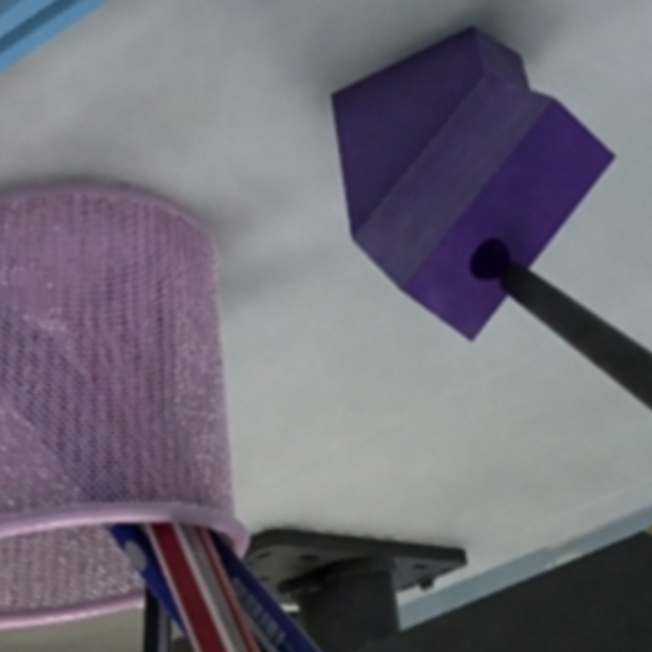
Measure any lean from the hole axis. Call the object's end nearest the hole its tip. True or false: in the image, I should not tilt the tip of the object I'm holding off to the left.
False
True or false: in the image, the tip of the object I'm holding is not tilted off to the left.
True
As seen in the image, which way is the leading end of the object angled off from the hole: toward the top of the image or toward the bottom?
bottom
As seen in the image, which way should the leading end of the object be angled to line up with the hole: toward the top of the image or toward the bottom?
top
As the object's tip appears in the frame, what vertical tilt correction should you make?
Tip tilted up
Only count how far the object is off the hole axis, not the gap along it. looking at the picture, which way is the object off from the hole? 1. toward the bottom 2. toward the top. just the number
1
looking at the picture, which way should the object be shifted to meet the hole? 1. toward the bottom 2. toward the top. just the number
2
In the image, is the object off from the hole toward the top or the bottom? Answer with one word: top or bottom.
bottom
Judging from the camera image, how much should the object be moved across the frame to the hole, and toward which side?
3.5 mm toward the left
